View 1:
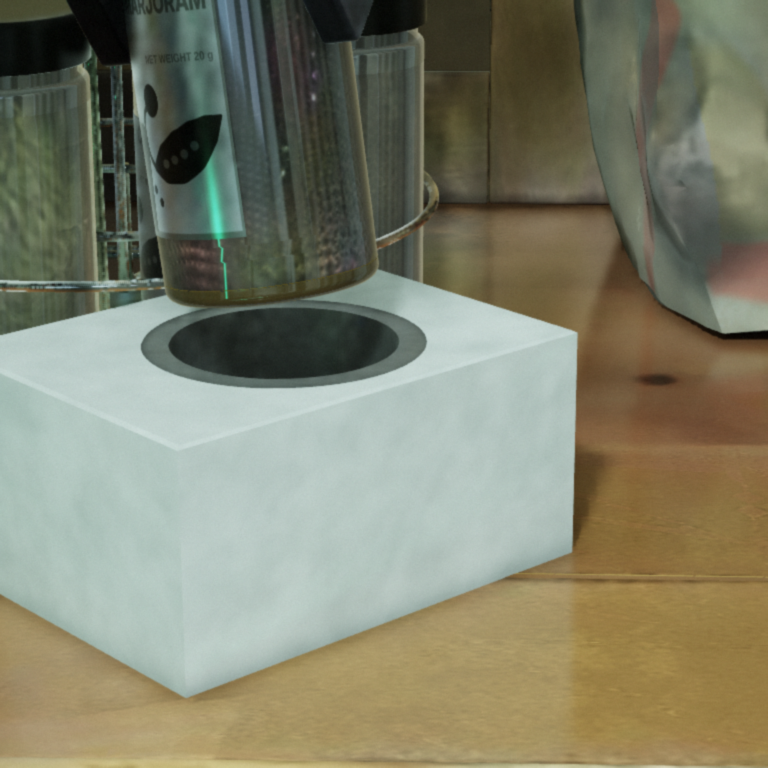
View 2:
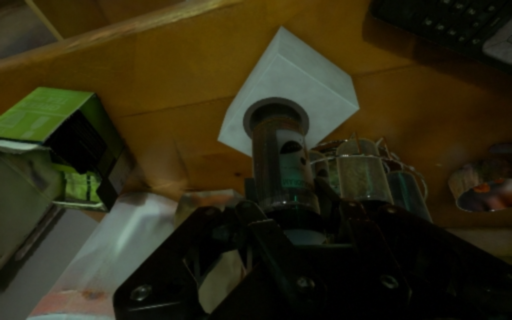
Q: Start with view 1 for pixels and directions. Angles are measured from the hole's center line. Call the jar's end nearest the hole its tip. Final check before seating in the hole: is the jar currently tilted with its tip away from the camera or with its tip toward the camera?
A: It is tilted with its tip 7.0° toward the camera.
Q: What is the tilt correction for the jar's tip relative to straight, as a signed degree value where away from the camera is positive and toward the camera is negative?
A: +7.0°
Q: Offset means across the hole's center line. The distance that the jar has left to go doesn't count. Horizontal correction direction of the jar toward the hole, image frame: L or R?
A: R
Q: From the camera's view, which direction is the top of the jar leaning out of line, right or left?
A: Left
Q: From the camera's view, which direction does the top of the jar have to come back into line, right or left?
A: Right
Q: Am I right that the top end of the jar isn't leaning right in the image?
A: Yes
